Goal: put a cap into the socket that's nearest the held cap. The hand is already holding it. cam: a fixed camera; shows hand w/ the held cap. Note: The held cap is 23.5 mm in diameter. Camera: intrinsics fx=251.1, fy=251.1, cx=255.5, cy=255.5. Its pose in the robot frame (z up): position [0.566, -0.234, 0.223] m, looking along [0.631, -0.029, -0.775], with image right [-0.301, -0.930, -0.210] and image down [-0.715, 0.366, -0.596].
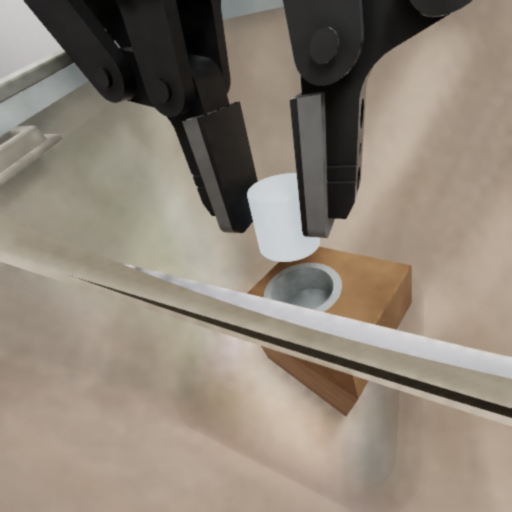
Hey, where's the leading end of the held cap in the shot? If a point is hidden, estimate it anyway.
(289, 243)
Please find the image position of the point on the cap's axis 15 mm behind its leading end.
(283, 208)
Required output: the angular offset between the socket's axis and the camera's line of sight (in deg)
47
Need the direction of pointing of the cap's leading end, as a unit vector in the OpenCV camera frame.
[0.20, 0.80, 0.56]
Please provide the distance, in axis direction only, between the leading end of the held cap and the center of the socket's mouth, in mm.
22.3
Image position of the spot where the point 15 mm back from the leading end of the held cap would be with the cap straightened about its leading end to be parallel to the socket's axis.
(278, 210)
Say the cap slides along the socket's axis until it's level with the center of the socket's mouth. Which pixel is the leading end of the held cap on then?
(302, 284)
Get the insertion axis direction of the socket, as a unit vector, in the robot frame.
[-0.32, -0.04, -0.95]
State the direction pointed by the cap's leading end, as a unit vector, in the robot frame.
[-0.28, 0.09, -0.96]
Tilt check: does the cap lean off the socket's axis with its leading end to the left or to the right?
left
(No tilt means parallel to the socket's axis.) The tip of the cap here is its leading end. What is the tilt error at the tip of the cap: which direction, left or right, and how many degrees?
Left, 8°
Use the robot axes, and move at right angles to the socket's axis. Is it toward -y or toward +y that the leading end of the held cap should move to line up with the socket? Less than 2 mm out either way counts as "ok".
ok
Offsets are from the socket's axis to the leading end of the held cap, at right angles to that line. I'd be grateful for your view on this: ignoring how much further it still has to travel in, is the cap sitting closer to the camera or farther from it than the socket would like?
farther
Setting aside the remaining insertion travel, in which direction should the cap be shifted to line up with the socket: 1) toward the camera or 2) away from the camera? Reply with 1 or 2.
1
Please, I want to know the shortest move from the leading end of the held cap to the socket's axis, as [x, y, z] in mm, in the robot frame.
[-1.6, 1.4, 0.5]
